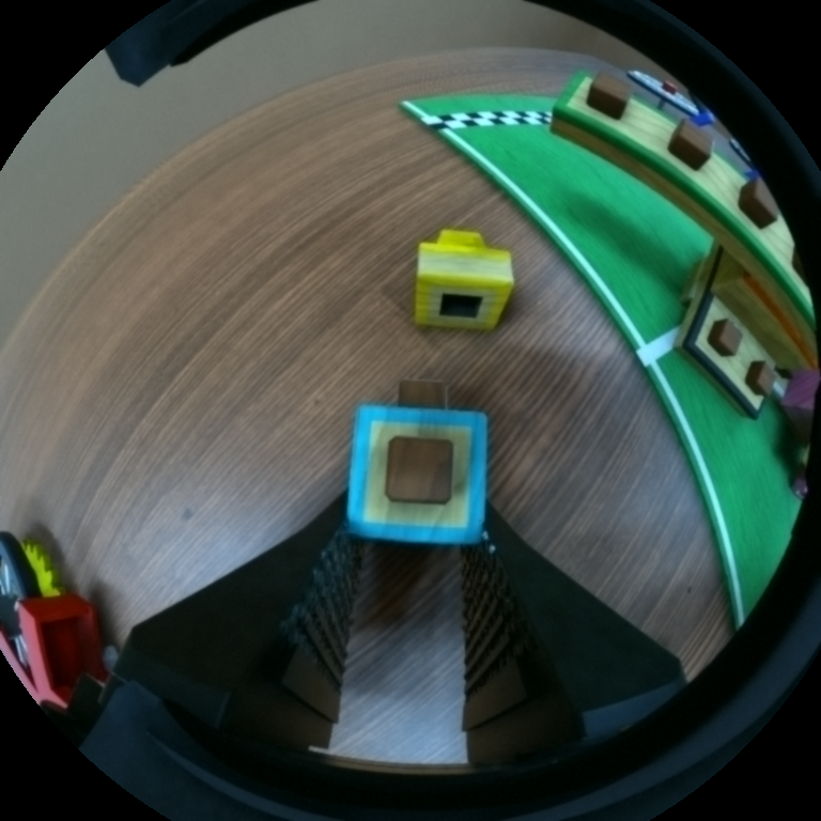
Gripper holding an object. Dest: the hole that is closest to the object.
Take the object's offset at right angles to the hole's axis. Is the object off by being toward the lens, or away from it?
Toward the lens, 7.2 mm.
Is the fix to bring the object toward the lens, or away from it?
Away from the lens, 7.2 mm.
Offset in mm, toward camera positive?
7.2 mm
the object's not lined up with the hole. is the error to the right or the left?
to the left
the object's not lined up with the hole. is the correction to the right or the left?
to the right
